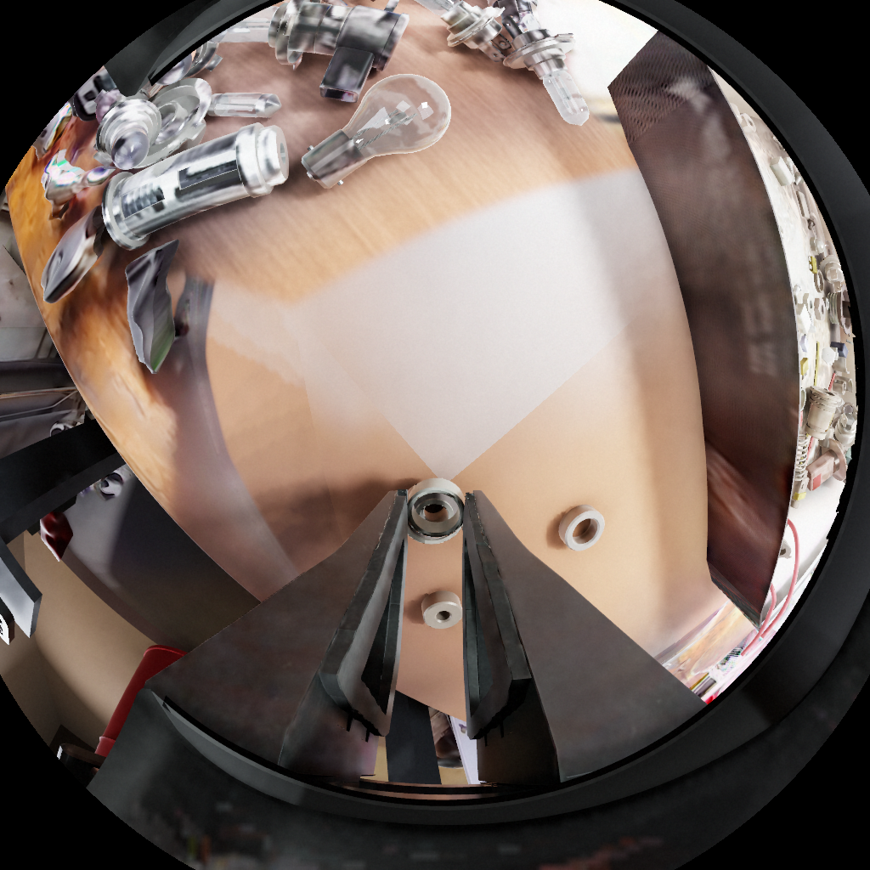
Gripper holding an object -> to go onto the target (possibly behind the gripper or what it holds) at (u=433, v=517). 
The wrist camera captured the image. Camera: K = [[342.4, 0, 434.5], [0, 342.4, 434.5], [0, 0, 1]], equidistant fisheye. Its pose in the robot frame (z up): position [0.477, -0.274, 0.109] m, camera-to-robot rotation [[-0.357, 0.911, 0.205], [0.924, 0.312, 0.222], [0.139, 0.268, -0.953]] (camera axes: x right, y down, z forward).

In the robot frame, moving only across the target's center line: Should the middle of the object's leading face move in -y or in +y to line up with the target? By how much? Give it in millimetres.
+y, 2.6 mm
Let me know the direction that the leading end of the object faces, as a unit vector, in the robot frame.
[-0.12, 0.14, -0.98]
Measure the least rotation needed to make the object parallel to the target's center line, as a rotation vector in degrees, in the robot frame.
[-8, -7, 0]
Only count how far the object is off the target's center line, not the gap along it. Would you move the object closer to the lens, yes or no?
No
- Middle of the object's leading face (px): [436, 502]
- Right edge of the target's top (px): [465, 508]
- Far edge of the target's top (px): [441, 543]
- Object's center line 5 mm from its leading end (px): [435, 511]
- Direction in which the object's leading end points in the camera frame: [0.03, -0.33, 0.94]
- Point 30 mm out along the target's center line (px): [450, 574]
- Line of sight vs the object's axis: 31 degrees
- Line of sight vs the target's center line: 31 degrees
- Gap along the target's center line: 3.8 mm
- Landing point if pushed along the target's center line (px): [434, 497]
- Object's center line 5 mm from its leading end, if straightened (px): [438, 510]
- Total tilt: 11 degrees
